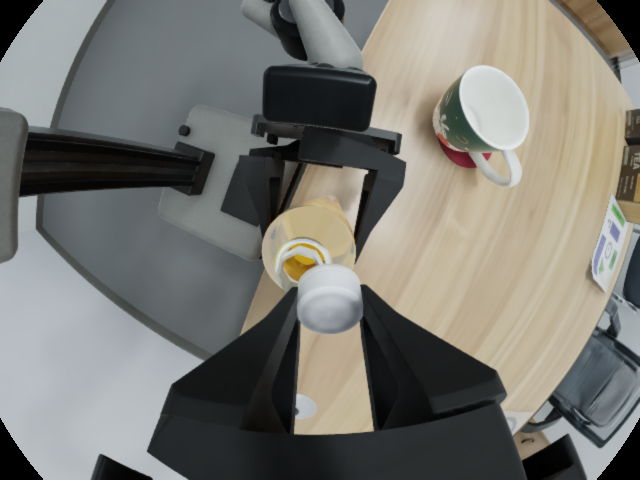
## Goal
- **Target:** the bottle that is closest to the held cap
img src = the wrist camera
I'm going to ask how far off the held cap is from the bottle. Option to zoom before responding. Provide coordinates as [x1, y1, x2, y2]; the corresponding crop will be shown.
[230, 180, 440, 390]
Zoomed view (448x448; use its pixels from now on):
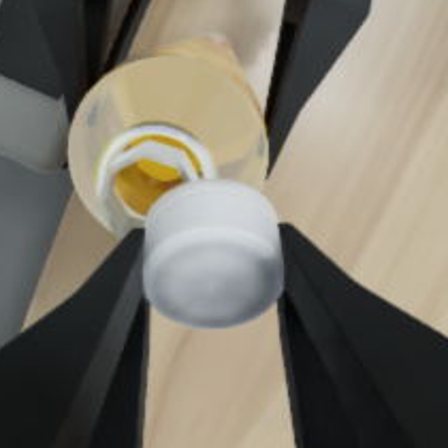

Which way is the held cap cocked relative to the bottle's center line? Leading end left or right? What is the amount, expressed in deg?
6° left

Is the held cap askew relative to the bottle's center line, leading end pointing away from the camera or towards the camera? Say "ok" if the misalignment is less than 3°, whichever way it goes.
Towards

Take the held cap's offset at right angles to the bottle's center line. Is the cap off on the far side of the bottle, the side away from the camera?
Yes

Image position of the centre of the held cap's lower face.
(211, 235)

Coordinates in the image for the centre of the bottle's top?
(148, 201)

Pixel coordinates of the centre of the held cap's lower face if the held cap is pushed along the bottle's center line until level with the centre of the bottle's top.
(212, 223)
